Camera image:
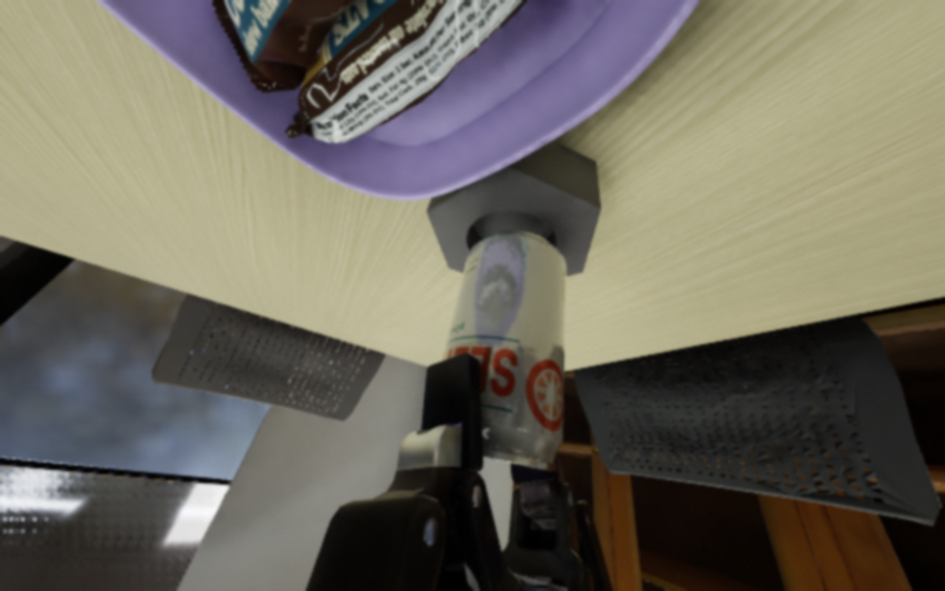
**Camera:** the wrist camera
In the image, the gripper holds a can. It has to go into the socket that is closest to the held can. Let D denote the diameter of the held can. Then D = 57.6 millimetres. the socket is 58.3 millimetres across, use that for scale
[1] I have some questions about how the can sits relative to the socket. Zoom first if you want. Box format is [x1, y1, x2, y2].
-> [320, 40, 820, 540]
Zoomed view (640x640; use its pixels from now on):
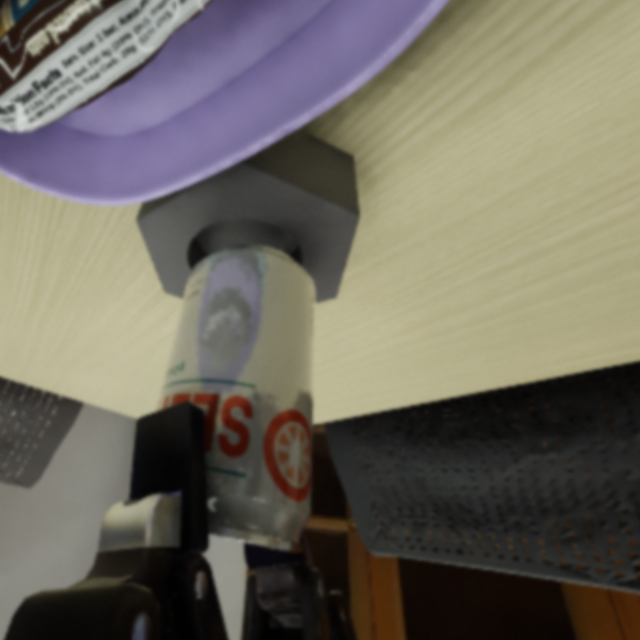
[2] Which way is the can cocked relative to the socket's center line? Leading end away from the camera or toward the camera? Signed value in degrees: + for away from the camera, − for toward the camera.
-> -1
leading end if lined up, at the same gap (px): (240, 287)
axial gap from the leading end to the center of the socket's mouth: 16.0 mm
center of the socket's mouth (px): (243, 262)
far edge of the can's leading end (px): (247, 306)
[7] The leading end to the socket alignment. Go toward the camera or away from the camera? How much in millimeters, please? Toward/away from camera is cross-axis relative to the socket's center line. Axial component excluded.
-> away, 8.0 mm
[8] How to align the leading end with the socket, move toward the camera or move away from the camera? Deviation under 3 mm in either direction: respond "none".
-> away
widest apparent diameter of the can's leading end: 102 px
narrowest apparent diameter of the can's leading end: 64 px
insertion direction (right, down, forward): [0.16, -0.85, 0.50]
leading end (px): (251, 278)
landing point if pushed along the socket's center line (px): (253, 252)
